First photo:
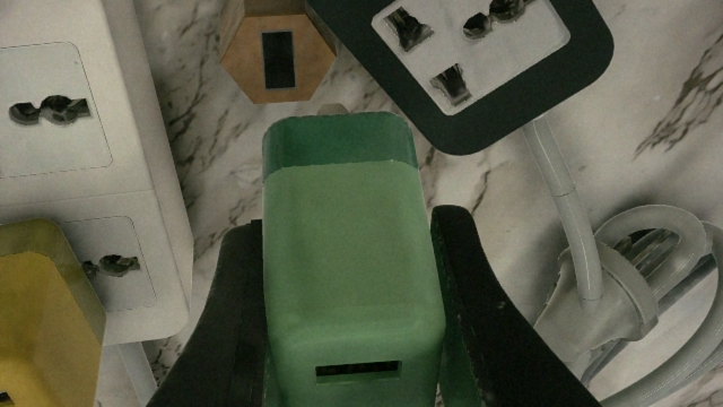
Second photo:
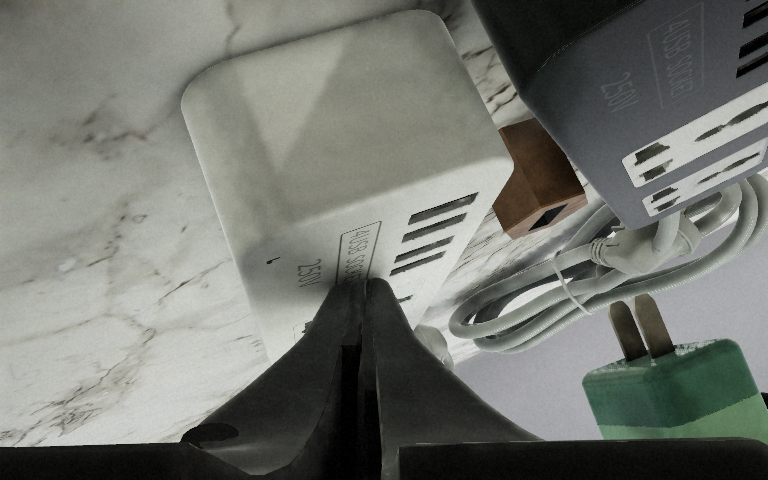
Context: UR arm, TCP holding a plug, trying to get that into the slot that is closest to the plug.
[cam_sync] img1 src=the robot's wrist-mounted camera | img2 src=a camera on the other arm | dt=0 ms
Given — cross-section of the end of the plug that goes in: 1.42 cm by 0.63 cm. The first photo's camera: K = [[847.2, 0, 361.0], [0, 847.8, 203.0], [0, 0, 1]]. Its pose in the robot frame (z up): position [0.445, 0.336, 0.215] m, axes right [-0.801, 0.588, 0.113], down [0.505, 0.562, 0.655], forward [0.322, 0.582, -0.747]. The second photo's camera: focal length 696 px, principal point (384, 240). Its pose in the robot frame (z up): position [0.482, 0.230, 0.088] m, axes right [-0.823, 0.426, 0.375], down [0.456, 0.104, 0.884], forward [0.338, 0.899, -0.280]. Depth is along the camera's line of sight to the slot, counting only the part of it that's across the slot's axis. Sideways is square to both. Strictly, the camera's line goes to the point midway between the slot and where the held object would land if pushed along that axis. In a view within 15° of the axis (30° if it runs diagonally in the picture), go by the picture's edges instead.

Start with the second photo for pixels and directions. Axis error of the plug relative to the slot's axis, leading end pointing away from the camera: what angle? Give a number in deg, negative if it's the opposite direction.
-6

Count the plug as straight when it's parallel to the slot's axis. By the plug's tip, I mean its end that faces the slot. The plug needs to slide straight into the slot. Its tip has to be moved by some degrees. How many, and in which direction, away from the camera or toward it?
6 degrees, away from the camera.

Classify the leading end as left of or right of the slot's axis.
right

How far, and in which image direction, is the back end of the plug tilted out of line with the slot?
5° to the left

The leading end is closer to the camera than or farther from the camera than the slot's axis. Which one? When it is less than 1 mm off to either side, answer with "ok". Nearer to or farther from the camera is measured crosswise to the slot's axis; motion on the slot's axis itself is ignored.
farther

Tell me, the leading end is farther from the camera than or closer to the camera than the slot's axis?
farther

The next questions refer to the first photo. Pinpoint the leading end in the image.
(332, 128)

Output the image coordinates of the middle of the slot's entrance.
(278, 60)

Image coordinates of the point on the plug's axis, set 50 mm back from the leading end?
(351, 337)

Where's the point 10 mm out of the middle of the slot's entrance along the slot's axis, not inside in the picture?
(280, 84)

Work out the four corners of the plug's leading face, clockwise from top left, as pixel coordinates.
(318, 103), (345, 102), (346, 152), (320, 153)

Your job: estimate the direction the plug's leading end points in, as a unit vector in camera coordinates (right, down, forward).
[-0.09, -0.75, 0.66]

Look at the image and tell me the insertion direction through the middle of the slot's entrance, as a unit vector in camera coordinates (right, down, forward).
[-0.11, -0.65, 0.75]

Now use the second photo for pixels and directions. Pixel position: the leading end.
(626, 298)

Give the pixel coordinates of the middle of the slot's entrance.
(547, 217)

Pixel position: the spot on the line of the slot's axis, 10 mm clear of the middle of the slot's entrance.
(563, 250)

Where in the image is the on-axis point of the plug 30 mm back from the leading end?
(671, 408)

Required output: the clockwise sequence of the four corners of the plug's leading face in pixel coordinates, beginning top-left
(605, 305), (621, 299), (649, 291), (632, 297)

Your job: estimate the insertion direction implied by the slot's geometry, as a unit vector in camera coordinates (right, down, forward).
[-0.38, -0.88, 0.28]

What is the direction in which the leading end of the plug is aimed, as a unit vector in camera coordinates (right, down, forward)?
[-0.33, -0.93, 0.16]

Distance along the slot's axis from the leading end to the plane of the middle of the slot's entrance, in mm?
28.1 mm

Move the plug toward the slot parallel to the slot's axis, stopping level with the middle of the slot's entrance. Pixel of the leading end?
(578, 206)

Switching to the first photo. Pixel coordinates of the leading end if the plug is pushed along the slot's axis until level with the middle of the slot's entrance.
(321, 56)
